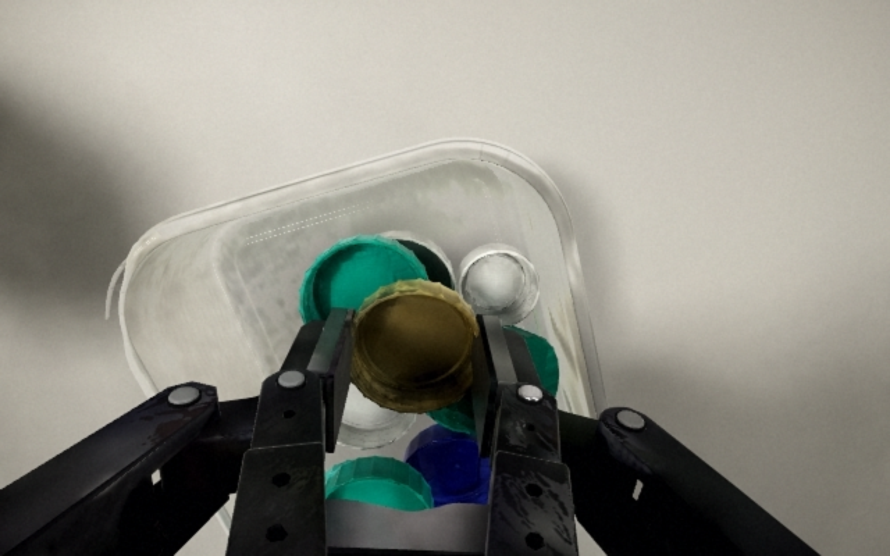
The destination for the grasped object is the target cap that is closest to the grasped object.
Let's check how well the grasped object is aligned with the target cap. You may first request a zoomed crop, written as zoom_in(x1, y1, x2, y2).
zoom_in(210, 126, 640, 556)
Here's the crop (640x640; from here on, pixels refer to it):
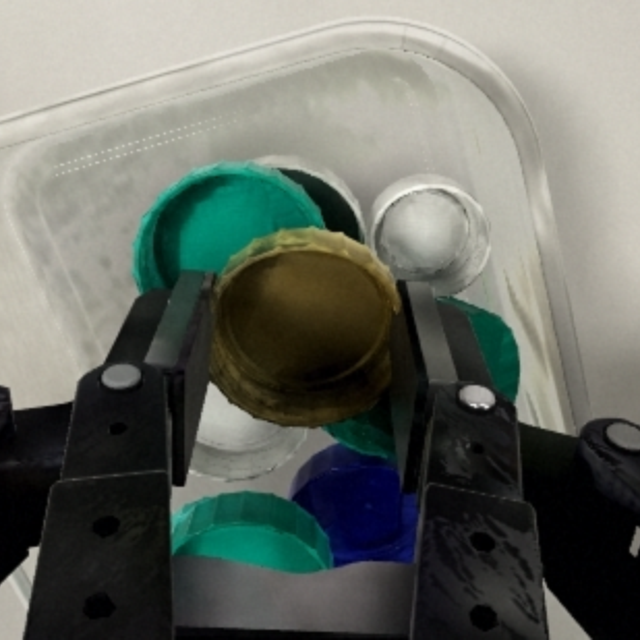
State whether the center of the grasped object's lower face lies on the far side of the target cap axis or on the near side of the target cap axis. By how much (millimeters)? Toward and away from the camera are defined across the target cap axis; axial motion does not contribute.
6.8 mm to the far side
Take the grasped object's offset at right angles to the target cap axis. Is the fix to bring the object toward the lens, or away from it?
Toward the lens, 6.8 mm.
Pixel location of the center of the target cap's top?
[231, 266]
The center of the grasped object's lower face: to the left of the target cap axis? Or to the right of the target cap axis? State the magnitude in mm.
16.6 mm right
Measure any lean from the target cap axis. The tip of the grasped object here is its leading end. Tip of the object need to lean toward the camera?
No
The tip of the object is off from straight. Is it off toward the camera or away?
toward
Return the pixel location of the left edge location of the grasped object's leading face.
[209, 298]
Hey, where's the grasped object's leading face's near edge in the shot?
[324, 225]
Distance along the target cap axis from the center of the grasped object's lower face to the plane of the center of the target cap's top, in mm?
1.8 mm
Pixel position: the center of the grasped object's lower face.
[306, 313]
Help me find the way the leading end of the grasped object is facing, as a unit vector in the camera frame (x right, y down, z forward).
[-0.04, -0.36, 0.93]
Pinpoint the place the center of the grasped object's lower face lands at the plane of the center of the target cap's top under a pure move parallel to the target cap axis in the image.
[306, 310]
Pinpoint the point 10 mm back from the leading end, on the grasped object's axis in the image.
[305, 338]
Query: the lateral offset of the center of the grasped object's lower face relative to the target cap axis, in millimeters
17.9
